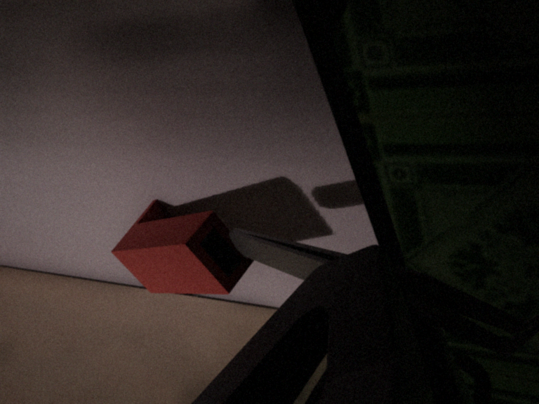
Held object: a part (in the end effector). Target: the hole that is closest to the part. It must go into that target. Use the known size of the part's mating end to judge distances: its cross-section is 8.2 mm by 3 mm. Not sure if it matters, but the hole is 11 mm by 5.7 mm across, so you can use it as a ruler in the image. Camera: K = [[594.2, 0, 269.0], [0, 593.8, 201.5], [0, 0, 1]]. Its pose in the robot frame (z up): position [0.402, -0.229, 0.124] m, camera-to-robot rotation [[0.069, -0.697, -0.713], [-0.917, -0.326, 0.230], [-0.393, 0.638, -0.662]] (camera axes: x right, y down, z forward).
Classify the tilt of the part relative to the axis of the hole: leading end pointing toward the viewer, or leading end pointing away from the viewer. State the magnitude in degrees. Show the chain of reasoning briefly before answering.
Leading end at (236, 240)
50 mm back along its center line: (332, 273)
If it were straight, that would be at (373, 226)
The difference has a component of 37.8 px toward the viewer
At about 3.36 px/mm, that's 37.8 / 3.36 = 11.2 mm
Its back end leans asin(11.2 / 50) = 13° that way, so its leading end points away from the viewer
Answer: 13° away
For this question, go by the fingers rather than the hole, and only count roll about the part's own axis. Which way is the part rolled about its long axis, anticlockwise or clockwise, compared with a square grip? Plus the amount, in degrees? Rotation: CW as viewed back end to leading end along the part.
11° clockwise
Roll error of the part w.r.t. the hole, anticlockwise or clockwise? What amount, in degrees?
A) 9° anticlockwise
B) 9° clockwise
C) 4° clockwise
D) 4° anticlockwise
B
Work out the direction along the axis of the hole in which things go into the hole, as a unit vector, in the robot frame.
[-0.67, 0.71, -0.20]
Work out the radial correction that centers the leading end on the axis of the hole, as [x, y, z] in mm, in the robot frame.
[-0.7, 0.4, 4.0]
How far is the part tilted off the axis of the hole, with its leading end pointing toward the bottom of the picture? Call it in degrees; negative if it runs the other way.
-10
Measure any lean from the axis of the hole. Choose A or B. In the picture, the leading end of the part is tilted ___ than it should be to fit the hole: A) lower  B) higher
B
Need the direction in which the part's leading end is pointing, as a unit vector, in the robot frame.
[-0.62, 0.63, -0.47]
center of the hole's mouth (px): (221, 252)
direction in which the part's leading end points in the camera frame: [-0.44, -0.07, 0.90]
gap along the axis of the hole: 3.3 mm
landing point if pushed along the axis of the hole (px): (229, 241)
